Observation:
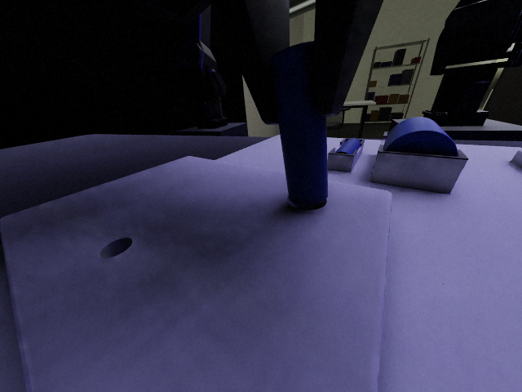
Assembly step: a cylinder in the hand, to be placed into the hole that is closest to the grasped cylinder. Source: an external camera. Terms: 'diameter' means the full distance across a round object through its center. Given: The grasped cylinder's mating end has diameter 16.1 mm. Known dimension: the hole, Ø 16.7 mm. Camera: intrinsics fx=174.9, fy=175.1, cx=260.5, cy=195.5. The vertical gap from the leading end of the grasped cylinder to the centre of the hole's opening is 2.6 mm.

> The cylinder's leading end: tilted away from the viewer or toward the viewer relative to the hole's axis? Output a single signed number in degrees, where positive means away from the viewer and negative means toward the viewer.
-1
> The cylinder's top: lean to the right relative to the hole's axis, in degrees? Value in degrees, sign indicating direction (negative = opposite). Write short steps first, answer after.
Leading end at (307, 196)
30 mm back along its center line: (301, 121)
If it were straight, that would be at (313, 119)
The difference has a component of 11.8 px to the left
At about 2.99 px/mm, that's 11.8 / 2.99 = 3.9 mm
Its top leans asin(3.9 / 30) = 7° that way, so its leading end points to the right
So: -7
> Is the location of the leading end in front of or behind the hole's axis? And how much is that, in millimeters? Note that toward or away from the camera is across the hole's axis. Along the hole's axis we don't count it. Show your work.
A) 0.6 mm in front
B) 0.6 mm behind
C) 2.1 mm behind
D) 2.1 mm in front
Leading end at (307, 196), hole at (306, 199)
Gap along the axis ≈ 2.6 mm
Pushed straight in, it lands at (307, 201)
Its miss has a component of 2.4 px toward the viewer
Scale that way ≈ 1.17 px/mm
Offset = 2.4 / 1.17 = 2.1 mm
So: D
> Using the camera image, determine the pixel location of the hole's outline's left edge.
(287, 197)
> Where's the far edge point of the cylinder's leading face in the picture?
(308, 188)
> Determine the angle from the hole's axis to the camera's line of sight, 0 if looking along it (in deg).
60°
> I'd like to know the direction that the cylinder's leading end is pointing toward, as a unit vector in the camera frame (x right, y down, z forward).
[0.19, 0.88, 0.44]
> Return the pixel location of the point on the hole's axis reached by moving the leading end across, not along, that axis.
(306, 193)
